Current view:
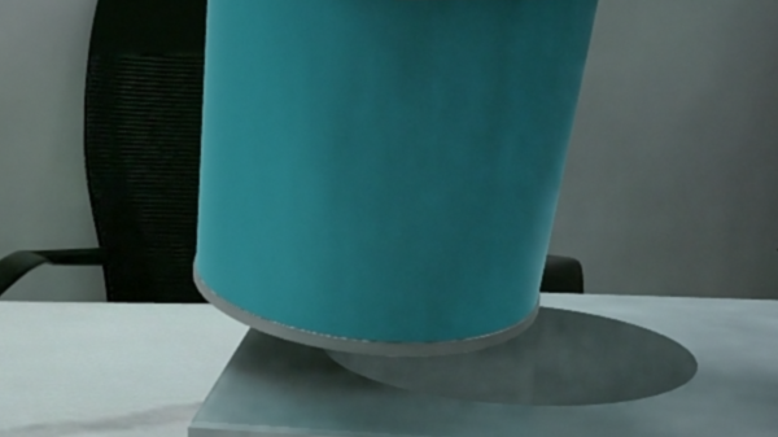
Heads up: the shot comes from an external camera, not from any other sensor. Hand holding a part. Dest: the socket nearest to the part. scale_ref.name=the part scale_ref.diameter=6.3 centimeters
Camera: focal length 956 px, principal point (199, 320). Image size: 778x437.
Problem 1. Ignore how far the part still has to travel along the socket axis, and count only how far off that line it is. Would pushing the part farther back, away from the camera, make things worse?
Yes
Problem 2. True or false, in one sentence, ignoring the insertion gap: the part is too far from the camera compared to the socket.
True, it is too far from the camera.
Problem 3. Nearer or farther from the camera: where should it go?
nearer
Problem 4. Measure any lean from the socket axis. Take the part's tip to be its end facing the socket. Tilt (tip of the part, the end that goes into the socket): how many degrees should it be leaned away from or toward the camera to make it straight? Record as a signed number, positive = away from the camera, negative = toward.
-8°
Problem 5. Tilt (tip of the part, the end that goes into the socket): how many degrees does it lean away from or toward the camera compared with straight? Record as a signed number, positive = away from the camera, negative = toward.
8°
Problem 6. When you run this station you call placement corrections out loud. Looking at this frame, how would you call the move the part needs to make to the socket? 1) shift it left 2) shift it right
2
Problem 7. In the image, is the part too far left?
Yes
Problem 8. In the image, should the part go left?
No
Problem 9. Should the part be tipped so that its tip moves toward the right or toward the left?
Its tip should move toward the right.
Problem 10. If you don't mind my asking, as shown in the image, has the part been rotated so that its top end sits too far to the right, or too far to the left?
Its top end sits 5° too far to the right.
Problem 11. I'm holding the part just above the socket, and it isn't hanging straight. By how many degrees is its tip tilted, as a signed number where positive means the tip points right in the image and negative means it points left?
-5°
